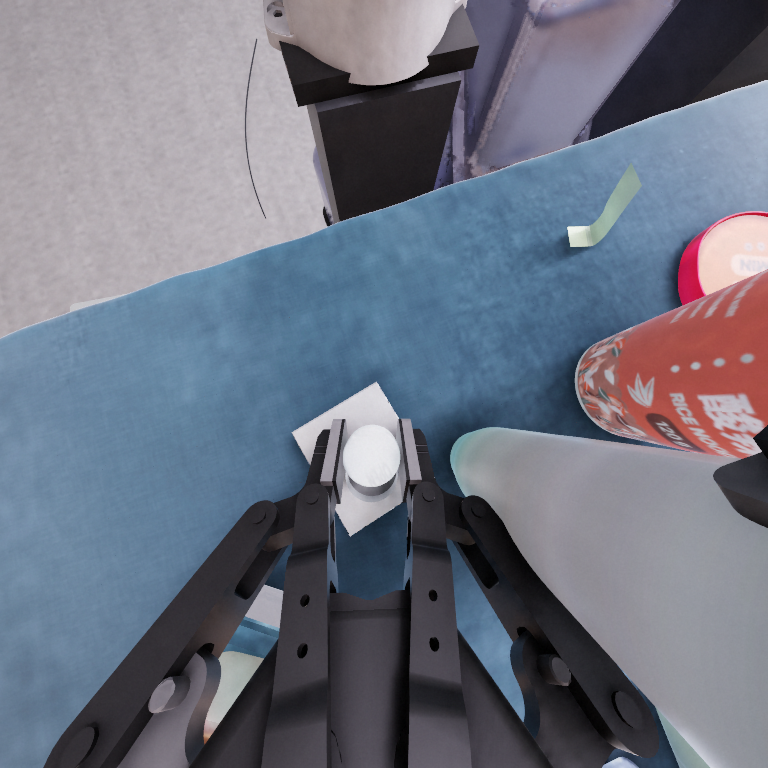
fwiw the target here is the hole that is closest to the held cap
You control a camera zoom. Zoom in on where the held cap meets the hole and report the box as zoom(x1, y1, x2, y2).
zoom(250, 350, 450, 550)
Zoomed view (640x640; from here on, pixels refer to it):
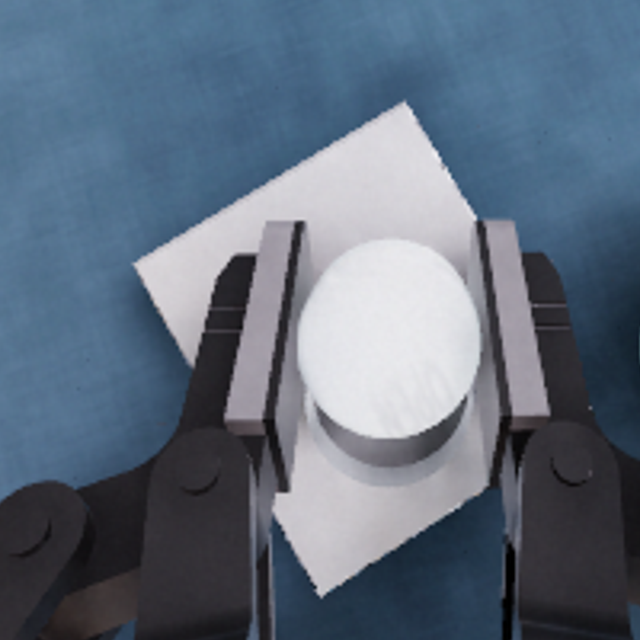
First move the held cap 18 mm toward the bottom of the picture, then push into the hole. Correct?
Yes. It's already straight, so go ahead.
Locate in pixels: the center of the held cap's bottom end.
(390, 323)
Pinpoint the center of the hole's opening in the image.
(389, 400)
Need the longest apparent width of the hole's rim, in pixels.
173 px
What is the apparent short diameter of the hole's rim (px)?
166 px
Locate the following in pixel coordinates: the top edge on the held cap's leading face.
(390, 238)
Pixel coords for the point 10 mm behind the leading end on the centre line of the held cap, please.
(389, 334)
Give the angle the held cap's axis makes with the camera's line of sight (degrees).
11°
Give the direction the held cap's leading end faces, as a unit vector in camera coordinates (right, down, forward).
[-0.04, 0.10, 0.99]
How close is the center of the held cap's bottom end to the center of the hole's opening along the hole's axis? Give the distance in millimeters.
14 mm
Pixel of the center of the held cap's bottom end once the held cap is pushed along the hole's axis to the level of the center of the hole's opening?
(392, 309)
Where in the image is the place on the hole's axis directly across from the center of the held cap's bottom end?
(387, 423)
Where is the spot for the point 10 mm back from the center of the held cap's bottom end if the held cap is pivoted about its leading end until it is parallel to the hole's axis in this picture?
(388, 334)
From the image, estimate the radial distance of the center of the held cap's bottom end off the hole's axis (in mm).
18 mm
